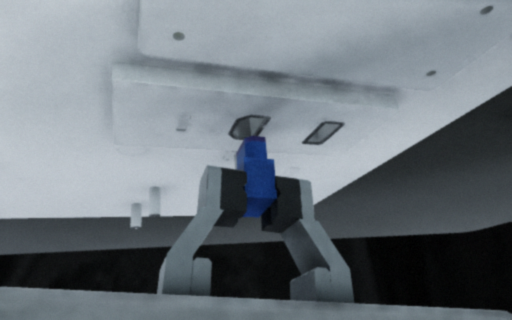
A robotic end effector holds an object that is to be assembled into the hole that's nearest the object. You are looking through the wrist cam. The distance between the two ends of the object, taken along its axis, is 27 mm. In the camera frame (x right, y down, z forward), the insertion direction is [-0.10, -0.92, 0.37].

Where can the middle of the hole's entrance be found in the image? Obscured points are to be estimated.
(247, 128)
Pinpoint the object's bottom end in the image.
(249, 146)
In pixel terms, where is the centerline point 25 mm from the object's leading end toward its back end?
(254, 202)
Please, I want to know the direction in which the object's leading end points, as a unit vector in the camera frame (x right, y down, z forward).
[-0.08, -0.88, 0.46]
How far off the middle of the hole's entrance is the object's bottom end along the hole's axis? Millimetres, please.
9.7 mm
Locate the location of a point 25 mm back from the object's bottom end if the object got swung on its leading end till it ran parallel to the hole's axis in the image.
(255, 204)
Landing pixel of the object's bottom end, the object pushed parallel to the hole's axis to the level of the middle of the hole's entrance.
(247, 126)
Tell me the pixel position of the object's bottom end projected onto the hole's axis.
(249, 148)
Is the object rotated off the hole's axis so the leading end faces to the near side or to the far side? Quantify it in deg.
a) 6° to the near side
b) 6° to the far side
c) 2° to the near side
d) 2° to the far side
b
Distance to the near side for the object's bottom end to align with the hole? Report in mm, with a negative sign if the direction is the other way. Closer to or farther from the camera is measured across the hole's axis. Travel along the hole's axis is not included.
-1.9
